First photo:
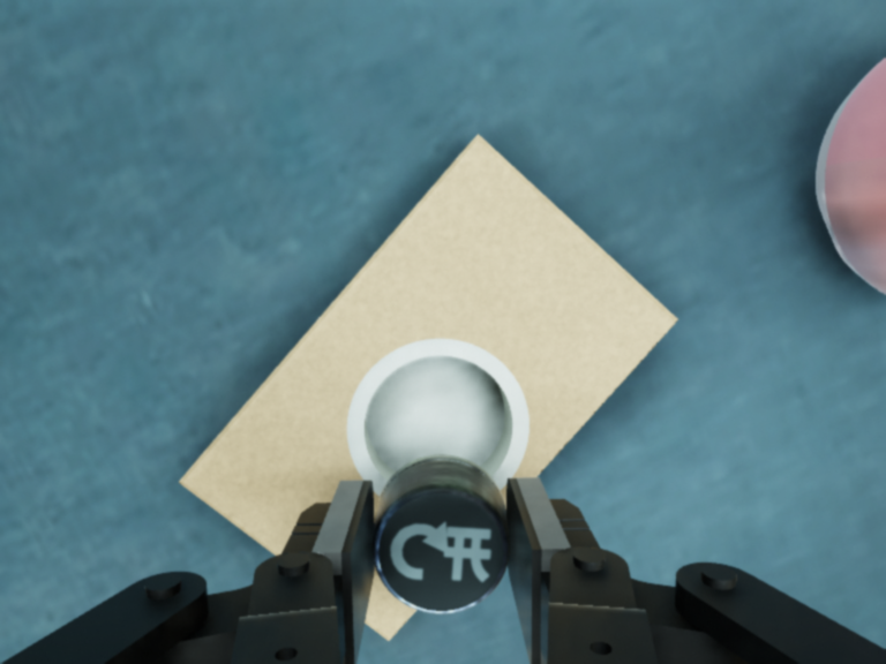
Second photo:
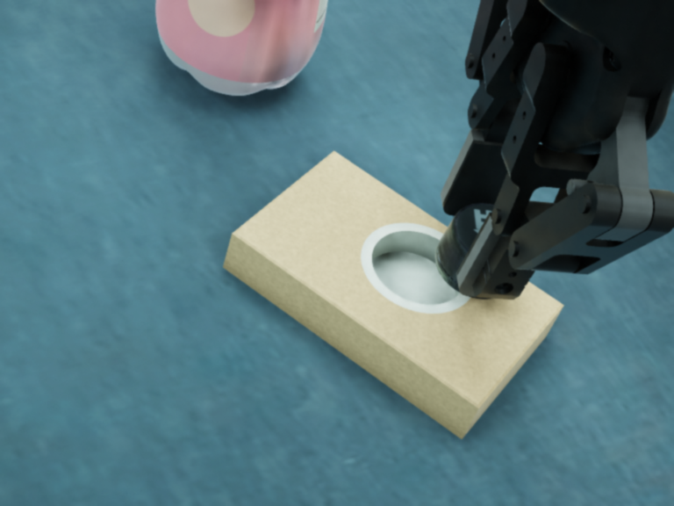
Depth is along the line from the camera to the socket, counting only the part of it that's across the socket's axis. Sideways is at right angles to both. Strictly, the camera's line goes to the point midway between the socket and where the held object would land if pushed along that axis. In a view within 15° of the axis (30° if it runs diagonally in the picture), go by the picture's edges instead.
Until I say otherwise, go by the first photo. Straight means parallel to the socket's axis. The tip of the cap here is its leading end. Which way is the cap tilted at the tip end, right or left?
Right
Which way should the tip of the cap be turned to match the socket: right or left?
Left
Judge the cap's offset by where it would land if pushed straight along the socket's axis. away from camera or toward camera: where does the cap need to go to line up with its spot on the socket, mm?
toward camera, 20 mm
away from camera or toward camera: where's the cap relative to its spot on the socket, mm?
away from camera, 20 mm
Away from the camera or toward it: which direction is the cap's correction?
Toward the camera.
